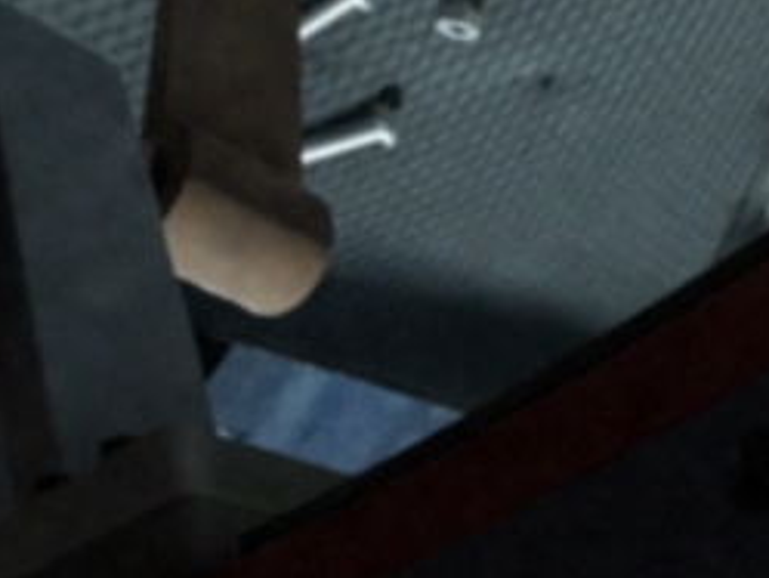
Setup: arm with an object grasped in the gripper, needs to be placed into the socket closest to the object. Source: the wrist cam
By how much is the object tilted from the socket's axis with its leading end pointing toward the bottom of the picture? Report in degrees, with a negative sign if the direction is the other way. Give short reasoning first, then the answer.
Leading end at (139,170)
10 mm back along its center line: (84,137)
If it were straight, that would be at (80,140)
The difference has a component of 4.4 px toward the top of the picture
At about 7.62 px/mm, that's 4.4 / 7.62 = 0.6 mm
Its back end leans asin(0.6 / 10) = 3° that way, so its leading end points toward the bottom of the picture
Answer: +3
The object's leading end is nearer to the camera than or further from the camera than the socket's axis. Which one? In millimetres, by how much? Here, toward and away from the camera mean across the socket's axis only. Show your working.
Leading end at (139,170), socket at (145,181)
Gap along the axis ≈ 0.6 mm
Pushed straight in, it lands at (142,172)
Its miss has a component of 6.7 px further from the camera
Scale that way ≈ 3.72 px/mm
Offset = 6.7 / 3.72 = 1.8 mm
Answer: Further, 1.8 mm
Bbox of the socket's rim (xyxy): [121, 146, 170, 216]
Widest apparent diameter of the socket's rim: 76 px
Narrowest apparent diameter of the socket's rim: 38 px
